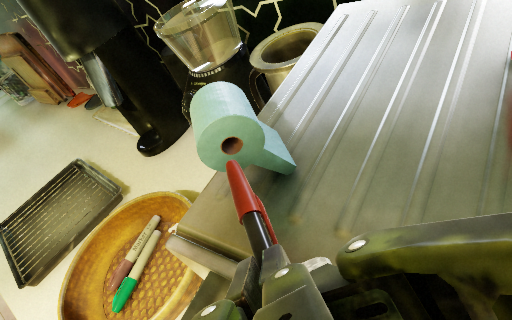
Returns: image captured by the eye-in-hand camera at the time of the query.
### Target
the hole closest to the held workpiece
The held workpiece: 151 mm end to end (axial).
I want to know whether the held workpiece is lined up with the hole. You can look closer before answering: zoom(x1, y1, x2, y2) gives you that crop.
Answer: zoom(180, 120, 280, 220)
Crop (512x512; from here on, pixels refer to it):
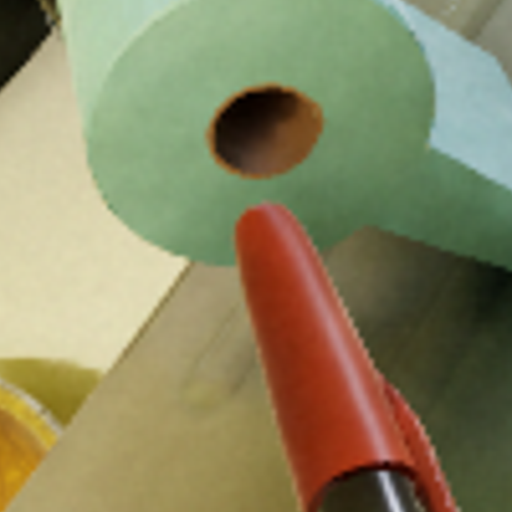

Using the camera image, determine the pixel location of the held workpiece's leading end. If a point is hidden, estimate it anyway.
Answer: x=263, y=224

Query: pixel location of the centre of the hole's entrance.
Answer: x=266, y=131

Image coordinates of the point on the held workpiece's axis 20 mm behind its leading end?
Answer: x=313, y=363

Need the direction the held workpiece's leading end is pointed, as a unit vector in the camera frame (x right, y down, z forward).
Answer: [-0.29, -0.65, 0.70]

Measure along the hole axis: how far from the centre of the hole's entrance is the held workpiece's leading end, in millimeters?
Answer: 12.8 mm

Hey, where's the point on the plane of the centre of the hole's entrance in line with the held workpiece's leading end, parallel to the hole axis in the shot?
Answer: x=240, y=152

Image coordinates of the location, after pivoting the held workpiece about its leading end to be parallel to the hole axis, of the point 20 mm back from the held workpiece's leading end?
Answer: x=303, y=355

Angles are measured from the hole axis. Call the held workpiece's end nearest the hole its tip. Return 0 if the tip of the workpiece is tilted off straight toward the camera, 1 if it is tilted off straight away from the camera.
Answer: 0

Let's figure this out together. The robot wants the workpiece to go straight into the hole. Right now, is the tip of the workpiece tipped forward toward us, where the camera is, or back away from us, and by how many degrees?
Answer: Forward toward us, 4 degrees.

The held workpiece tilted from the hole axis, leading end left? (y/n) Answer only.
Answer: yes

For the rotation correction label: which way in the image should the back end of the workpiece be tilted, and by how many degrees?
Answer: Left, 2°
